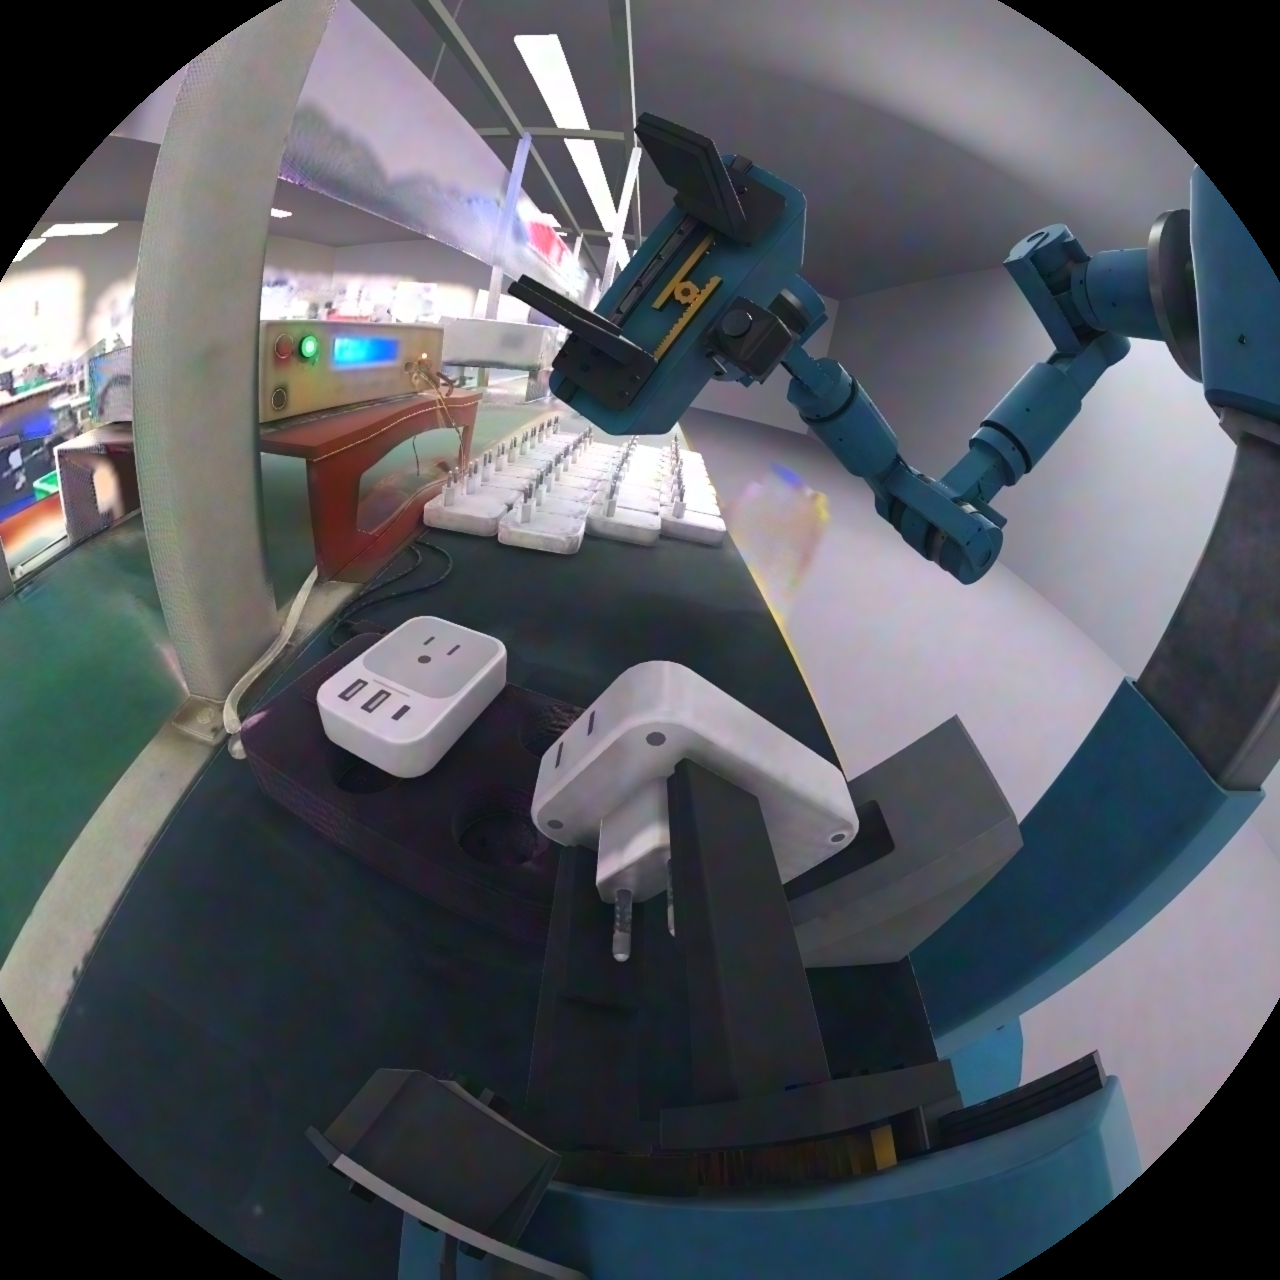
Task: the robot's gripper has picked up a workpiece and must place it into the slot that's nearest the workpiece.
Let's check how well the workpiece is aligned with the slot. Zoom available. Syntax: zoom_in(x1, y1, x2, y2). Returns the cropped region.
zoom_in(500, 480, 1040, 1020)
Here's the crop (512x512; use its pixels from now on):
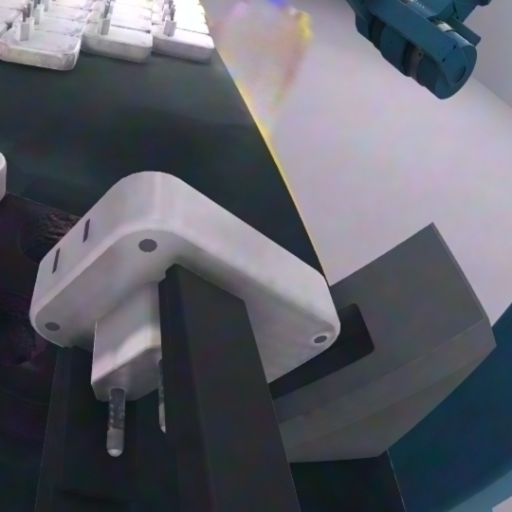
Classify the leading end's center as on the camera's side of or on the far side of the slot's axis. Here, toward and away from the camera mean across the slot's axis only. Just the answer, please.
camera's side
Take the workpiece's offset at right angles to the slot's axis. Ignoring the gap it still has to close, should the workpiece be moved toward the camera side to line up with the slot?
No
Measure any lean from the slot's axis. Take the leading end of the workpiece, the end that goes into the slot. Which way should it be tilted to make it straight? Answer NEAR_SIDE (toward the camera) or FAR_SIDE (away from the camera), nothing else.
FAR_SIDE
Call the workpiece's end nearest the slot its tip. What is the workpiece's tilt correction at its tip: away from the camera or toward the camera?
The tip needs 10.5° away from the camera.
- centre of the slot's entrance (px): (294, 361)
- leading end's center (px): (279, 351)
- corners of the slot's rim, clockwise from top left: (224, 367), (355, 300), (375, 350), (233, 416)
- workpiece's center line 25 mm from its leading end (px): (231, 328)
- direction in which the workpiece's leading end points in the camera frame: [0.79, 0.52, 0.33]
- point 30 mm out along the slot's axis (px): (255, 338)
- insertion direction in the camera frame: [0.67, 0.56, 0.48]
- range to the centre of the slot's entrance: 18.8 cm
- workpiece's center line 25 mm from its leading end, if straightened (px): (242, 329)
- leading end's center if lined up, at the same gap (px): (275, 350)
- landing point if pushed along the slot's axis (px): (298, 362)
